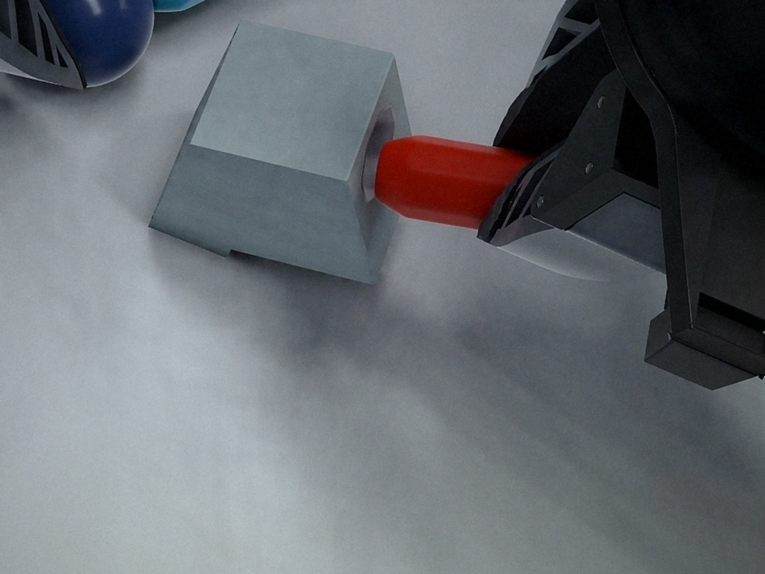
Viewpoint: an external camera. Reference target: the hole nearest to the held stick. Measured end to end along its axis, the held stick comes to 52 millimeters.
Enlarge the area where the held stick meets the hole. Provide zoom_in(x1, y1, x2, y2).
zoom_in(310, 60, 540, 290)
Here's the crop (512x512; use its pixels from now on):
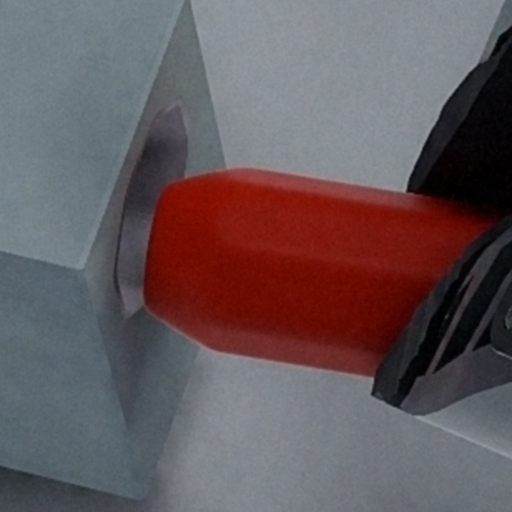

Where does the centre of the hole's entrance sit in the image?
(153, 207)

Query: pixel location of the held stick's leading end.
(154, 246)

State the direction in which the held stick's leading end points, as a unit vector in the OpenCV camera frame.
[-0.98, -0.17, 0.12]

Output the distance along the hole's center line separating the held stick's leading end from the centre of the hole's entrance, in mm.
1.7 mm

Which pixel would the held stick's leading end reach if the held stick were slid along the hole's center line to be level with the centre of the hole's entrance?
(138, 243)

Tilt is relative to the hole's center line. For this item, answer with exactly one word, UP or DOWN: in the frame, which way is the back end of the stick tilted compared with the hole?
UP

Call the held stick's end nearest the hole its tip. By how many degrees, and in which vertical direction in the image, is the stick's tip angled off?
3.9° down

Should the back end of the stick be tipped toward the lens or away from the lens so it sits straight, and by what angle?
Toward the lens, 7.4°

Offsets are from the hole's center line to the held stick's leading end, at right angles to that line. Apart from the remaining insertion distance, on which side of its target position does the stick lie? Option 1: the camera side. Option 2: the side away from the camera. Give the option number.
1
